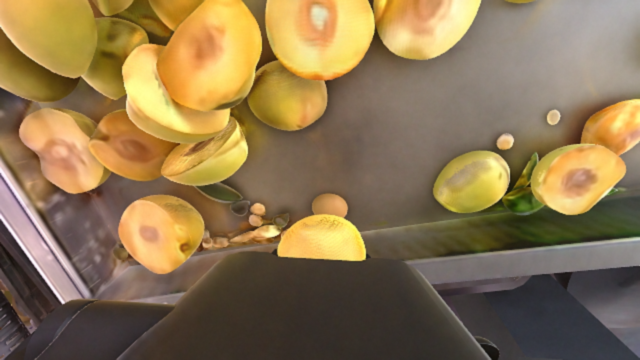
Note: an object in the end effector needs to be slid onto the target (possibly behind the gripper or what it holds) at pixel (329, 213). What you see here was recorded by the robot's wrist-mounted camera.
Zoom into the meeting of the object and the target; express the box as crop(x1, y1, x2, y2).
crop(260, 150, 420, 310)
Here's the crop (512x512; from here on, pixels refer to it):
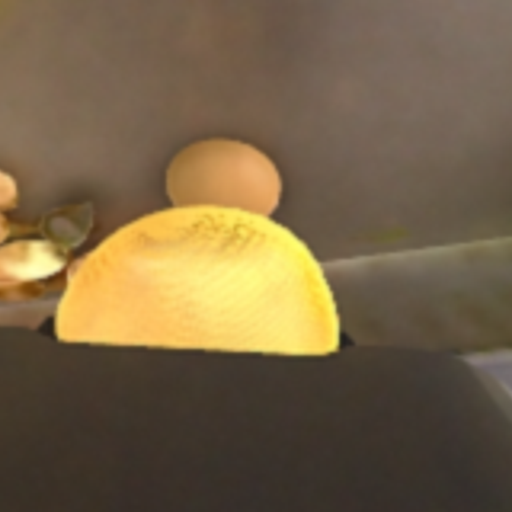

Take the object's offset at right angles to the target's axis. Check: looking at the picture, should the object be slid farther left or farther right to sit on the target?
Farther right

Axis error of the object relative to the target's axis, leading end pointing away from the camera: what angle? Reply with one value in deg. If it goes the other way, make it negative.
4

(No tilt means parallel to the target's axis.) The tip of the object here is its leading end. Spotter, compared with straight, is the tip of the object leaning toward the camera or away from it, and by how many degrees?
Away from the camera, 4°

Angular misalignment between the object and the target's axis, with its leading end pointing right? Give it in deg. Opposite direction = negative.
-1

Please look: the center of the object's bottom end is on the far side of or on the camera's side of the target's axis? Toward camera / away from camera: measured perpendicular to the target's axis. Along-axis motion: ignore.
Camera's side
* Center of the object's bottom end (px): (201, 347)
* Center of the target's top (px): (222, 204)
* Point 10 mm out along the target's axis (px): (221, 223)
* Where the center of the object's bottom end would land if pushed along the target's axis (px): (213, 179)
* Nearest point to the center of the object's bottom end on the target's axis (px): (214, 380)
